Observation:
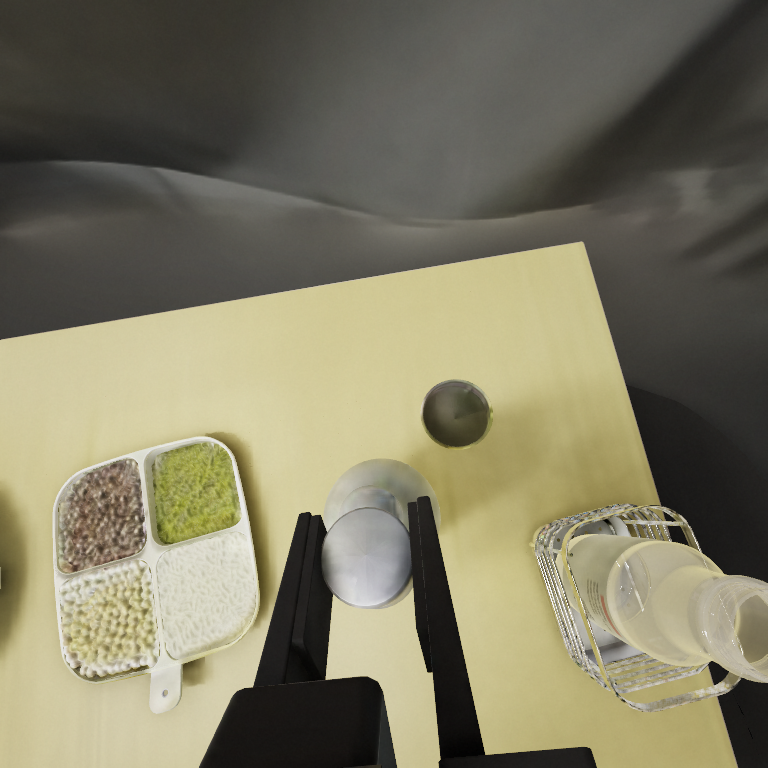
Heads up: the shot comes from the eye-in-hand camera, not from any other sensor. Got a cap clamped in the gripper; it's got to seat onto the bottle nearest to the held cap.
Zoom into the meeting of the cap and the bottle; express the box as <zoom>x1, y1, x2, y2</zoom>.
<zoom>270, 440, 530, 700</zoom>
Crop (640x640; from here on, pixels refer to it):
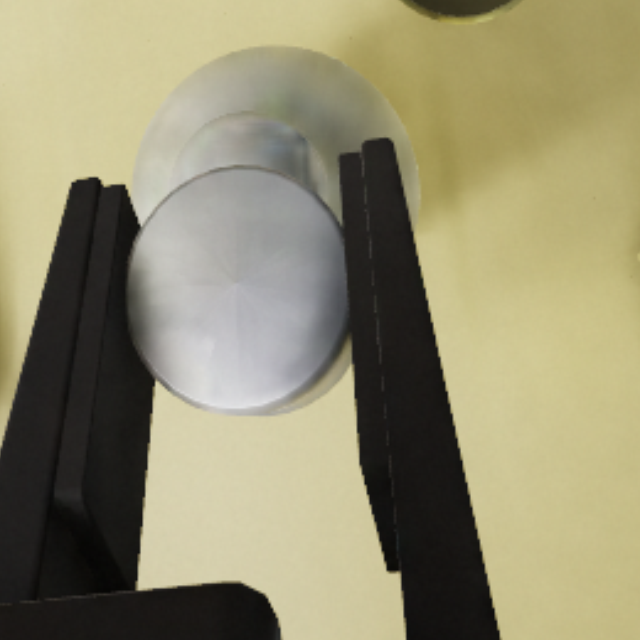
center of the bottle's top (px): [246, 190]
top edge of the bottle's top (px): [246, 111]
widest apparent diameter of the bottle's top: 162 px
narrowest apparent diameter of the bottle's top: 153 px
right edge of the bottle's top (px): [324, 190]
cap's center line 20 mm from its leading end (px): [240, 285]
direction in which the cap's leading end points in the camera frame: [0.14, 0.44, 0.89]
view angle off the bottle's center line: 6°
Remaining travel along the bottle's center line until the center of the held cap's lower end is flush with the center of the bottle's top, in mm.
Unclear when looking along the axis: about 24 to 46 mm. A look from the side would settle it.
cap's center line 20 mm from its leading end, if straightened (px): [250, 316]
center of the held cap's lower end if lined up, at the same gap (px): [218, 191]
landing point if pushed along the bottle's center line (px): [285, 279]
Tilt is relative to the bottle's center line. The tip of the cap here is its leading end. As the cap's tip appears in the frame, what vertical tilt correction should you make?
Tip tilted up
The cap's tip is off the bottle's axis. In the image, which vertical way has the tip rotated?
Down
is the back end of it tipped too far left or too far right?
left
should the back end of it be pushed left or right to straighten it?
right
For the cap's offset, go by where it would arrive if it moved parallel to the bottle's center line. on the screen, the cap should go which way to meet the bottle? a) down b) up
b
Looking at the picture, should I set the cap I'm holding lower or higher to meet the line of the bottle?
higher
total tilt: 11°
